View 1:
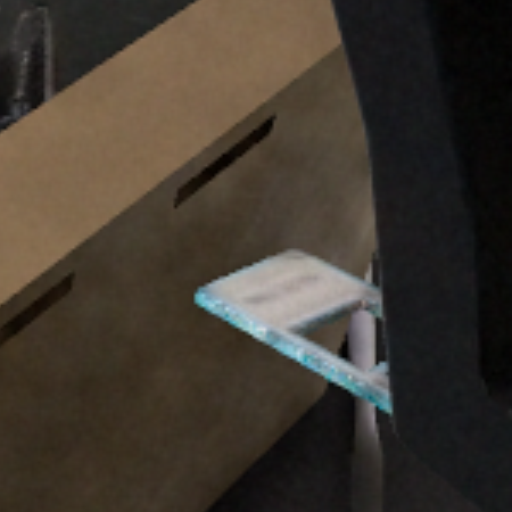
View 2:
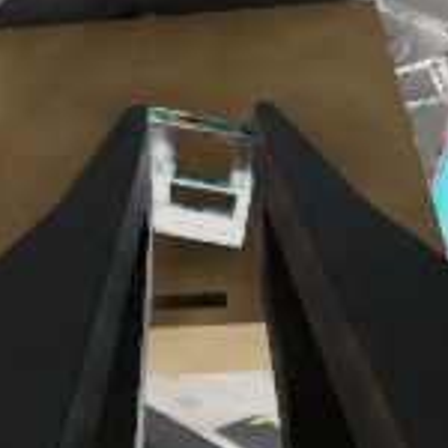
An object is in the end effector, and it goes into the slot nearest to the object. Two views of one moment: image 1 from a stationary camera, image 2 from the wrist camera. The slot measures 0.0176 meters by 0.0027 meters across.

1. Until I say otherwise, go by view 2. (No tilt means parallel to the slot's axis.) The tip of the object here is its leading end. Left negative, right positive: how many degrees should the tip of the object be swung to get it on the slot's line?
6°
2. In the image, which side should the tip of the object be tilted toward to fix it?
Right
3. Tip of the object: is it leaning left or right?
Left.
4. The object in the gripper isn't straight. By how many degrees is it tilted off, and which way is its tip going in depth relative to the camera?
12°, tip away from the camera
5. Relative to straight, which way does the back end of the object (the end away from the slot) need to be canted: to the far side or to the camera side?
Far side
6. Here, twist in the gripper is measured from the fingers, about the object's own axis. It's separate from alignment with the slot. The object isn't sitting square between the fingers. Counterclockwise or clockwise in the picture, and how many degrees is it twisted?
Clockwise, 12°
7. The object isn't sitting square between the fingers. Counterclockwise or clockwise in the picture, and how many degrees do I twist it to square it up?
Counterclockwise, 12°
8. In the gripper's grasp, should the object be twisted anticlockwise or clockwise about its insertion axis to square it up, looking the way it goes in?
Anticlockwise
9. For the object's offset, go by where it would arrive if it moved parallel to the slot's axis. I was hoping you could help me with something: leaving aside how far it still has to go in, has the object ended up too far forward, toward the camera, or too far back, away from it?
back
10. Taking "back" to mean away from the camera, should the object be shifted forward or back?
forward
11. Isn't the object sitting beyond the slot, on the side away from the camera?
Yes
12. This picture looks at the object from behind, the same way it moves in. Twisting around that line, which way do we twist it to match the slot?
Counterclockwise.
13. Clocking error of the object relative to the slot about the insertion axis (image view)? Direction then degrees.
CW 10 deg
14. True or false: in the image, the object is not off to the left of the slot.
True
